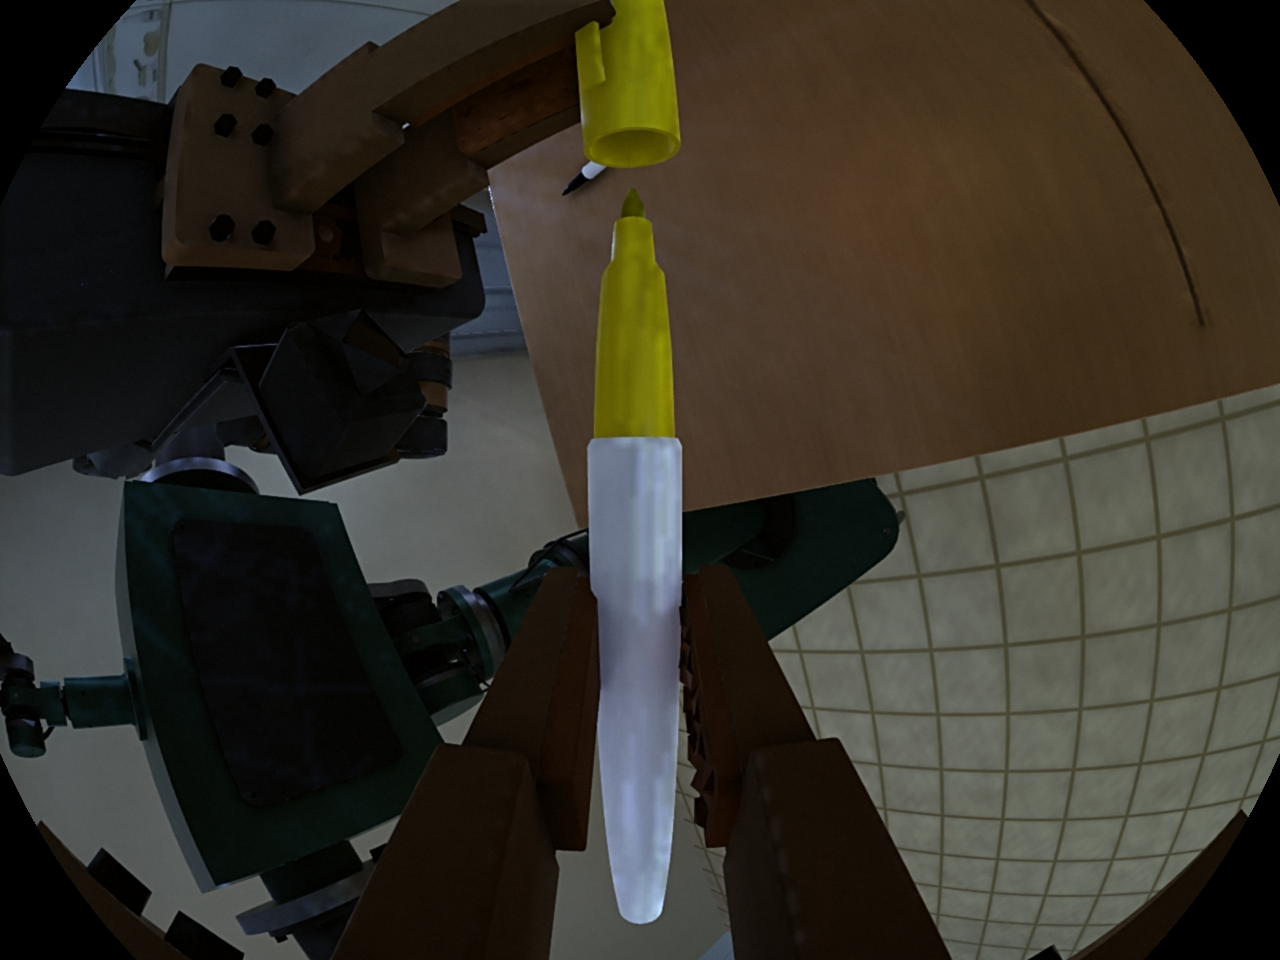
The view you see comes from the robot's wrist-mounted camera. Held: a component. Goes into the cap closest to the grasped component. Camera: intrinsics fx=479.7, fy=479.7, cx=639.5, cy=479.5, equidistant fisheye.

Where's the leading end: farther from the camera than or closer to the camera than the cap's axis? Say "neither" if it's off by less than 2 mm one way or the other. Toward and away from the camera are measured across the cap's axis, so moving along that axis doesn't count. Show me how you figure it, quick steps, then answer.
Leading end at [632, 190], cap at [632, 149]
Gap along the axis ≈ 4.8 mm
Pushed straight in, it lands at [630, 161]
Its miss has a component of 12.4 px farther from the camera
Scale that way ≈ 2.9 px/mm
Offset = 12.4 / 2.9 = 4.3 mm
=> farther
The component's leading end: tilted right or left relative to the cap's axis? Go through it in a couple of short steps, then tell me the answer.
Leading end at [632, 190]
50 mm back along its center line: [635, 547]
If it were straight, that would be at [656, 530]
The difference has a component of 20.5 px left
At about 7.21 px/mm, that's 20.5 / 7.21 = 2.8 mm
Its rear end leans asin(2.8 / 50) = 3° that way, so its leading end points right
=> right
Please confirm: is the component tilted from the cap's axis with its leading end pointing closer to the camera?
no
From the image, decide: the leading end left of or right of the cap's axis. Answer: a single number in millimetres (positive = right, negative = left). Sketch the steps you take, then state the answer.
Leading end at [632, 190], cap at [632, 149]
Gap along the axis ≈ 4.8 mm
Pushed straight in, it lands at [630, 161]
Its miss has a component of 2.7 px left
Scale that way ≈ 7.15 px/mm
Offset = 2.7 / 7.15 = 0.4 mm
=> -0.4
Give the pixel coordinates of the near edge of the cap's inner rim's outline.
[630, 129]
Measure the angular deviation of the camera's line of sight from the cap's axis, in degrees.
63
